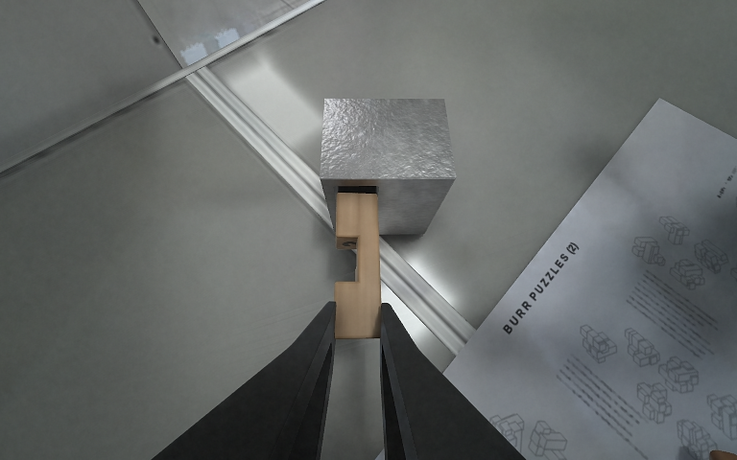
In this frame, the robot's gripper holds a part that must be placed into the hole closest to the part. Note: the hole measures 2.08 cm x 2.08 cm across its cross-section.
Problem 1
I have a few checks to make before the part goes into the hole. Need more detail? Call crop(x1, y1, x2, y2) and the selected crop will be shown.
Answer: crop(220, 120, 450, 350)
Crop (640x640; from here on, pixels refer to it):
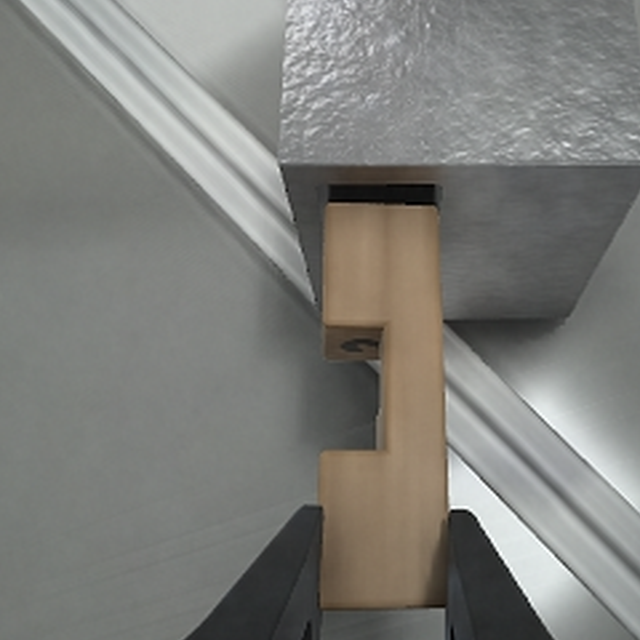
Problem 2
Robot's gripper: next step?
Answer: Turn the part 5.5° anticlockwise, as seen from its rear end. Then slide it straight in.
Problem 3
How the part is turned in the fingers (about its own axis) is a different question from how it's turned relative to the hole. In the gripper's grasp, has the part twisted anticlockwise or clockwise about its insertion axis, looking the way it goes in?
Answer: Clockwise
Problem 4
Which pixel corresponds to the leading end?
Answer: (378, 227)
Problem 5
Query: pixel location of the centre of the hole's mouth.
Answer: (380, 215)
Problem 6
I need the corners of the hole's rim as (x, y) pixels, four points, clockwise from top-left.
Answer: (314, 184), (442, 184), (437, 241), (326, 242)
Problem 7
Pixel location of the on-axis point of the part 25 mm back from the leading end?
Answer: (379, 365)
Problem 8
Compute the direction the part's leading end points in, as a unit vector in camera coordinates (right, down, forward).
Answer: [-0.02, -0.93, 0.36]
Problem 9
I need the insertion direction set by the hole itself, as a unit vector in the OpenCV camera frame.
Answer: [-0.01, -0.93, 0.37]
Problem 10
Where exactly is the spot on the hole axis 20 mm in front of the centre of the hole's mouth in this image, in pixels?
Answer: (380, 322)
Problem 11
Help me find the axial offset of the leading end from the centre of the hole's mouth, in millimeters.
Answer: 2 mm
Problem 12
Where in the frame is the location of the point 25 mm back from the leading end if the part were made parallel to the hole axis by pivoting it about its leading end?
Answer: (378, 364)
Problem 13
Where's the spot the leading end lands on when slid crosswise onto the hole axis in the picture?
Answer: (380, 226)
